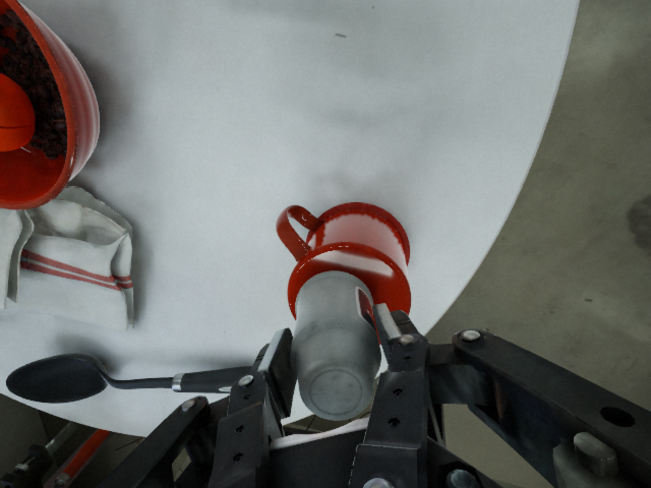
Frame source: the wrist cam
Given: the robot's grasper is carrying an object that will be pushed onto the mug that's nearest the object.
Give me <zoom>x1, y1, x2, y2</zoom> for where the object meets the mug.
<zoom>240, 170, 530, 460</zoom>
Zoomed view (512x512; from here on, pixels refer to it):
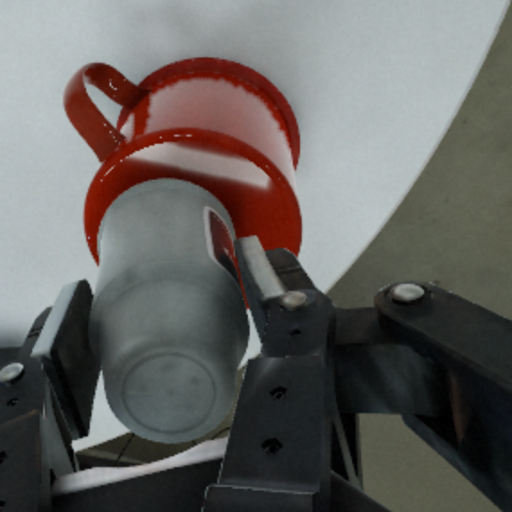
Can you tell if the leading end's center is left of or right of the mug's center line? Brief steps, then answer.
Leading end at (166, 241), mug at (187, 235)
Gap along the axis ≈ 11.0 mm
Pushed straight on, it lands at (170, 223)
Its miss has a component of 18.7 px left
Scale that way ≈ 2.83 px/mm
Offset = 18.7 / 2.83 = 6.6 mm
So: left
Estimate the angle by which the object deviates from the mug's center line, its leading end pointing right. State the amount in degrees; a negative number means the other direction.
-6
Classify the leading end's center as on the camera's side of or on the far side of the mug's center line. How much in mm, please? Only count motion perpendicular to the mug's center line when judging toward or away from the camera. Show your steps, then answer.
Leading end at (166, 241), mug at (187, 235)
Gap along the axis ≈ 11.0 mm
Pushed straight on, it lands at (170, 223)
Its miss has a component of 8.2 px towards the camera
Scale that way ≈ 2.38 px/mm
Offset = 8.2 / 2.38 = 3.4 mm
So: 3.4 mm to the camera's side
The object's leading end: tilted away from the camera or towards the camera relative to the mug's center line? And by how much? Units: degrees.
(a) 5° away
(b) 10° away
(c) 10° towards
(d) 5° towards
b
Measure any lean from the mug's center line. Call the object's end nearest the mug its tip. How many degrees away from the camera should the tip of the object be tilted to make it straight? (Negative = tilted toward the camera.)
-10°
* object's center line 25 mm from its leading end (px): (166, 279)
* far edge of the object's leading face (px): (155, 301)
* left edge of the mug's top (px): (82, 211)
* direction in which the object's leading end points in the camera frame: [0.03, -0.24, 0.97]
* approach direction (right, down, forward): [0.17, -0.38, 0.91]
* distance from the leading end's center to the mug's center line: 7.4 mm
